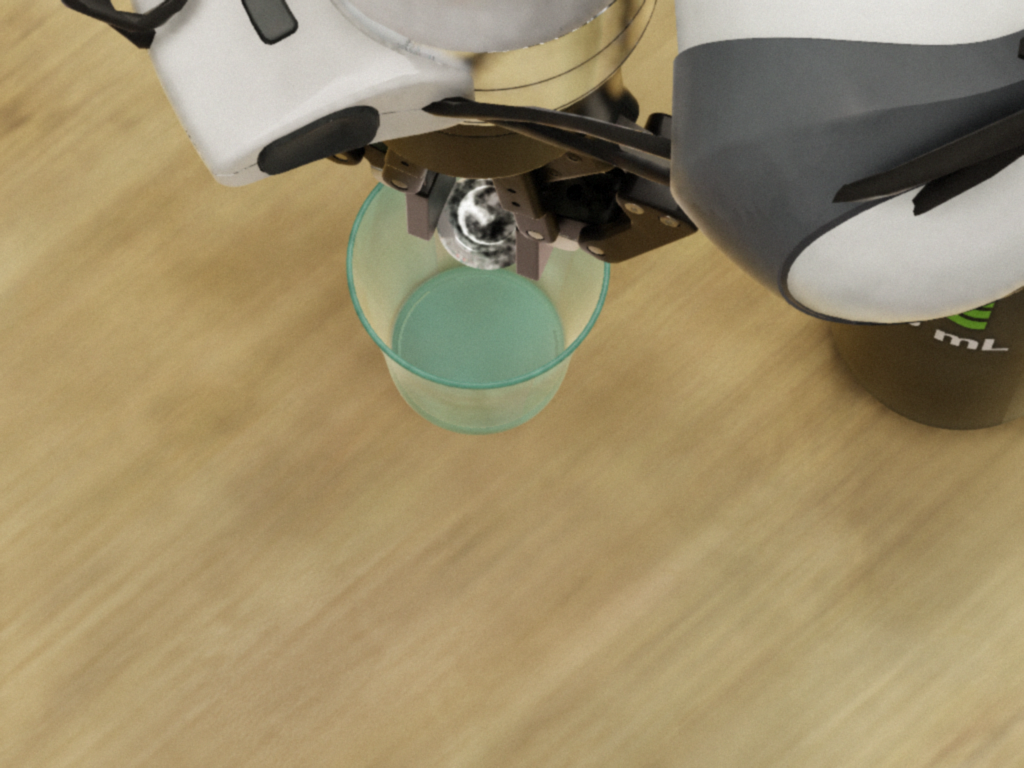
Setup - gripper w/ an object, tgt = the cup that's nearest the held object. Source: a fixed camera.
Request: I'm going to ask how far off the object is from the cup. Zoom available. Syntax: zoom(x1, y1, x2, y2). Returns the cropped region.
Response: zoom(190, 0, 800, 610)
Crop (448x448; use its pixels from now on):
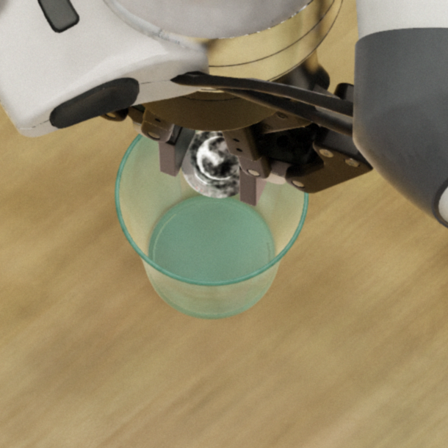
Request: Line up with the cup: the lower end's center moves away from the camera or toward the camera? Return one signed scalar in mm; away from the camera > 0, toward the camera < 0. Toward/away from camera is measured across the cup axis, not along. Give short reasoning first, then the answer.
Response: Lower end at (219, 161), cup at (211, 193)
Gap along the axis ≈ 8.3 mm
Pushed straight in, it lands at (219, 168)
Its miss has a component of 24.2 px away from the camera
Scale that way ≈ 2.33 px/mm
Offset = 24.2 / 2.33 = 10.4 mm
So: -10.4
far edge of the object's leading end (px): (219, 125)
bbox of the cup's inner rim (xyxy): [119, 106, 304, 280]
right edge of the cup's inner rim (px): (304, 193)
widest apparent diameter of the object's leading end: 78 px
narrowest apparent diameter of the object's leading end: 72 px
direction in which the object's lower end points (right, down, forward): [0.01, 0.31, 0.95]
